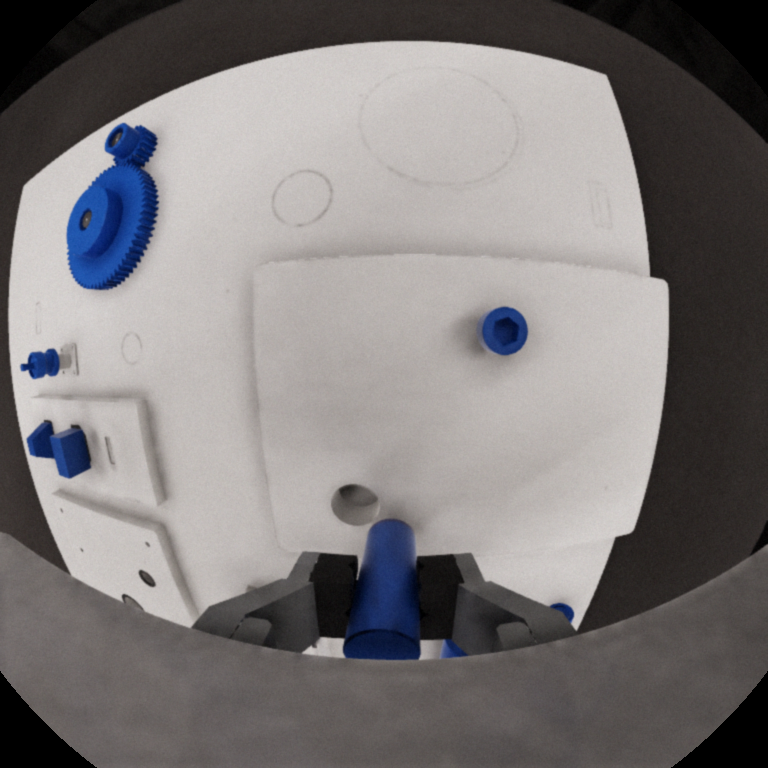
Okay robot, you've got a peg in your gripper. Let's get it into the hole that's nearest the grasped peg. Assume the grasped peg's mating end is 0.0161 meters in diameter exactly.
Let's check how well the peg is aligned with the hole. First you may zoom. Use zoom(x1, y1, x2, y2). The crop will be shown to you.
zoom(260, 390, 540, 670)
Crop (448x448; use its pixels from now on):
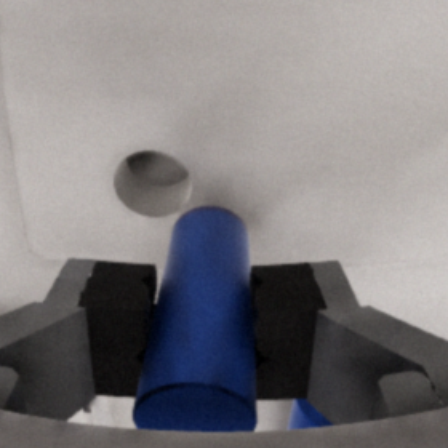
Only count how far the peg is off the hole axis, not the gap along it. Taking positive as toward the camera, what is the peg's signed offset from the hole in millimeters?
-6.0 mm
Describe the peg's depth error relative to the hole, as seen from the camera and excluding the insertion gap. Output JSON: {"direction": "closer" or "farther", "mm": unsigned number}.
{"direction": "farther", "mm": 6.0}
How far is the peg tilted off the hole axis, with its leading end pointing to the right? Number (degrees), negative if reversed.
1
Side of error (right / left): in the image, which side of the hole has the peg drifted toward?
Right
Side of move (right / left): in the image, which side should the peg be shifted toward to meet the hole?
Left
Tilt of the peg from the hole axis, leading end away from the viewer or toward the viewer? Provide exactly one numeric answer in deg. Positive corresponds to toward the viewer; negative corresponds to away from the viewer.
-5
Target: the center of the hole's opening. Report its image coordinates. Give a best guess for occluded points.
(152, 185)
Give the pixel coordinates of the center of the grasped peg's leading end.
(210, 237)
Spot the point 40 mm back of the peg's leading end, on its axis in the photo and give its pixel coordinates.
(199, 372)
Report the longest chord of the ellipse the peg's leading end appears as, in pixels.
78 px
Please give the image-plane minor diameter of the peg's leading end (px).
64 px
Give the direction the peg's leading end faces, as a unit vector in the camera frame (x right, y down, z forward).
[0.06, -0.07, 1.00]
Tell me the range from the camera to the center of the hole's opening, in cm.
11.6 cm
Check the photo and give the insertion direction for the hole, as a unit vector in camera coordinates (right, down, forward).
[0.06, -0.16, 0.99]
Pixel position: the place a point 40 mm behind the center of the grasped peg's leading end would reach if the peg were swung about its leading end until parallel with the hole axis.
(199, 387)
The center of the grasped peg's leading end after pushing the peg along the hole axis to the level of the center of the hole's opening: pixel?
(211, 218)
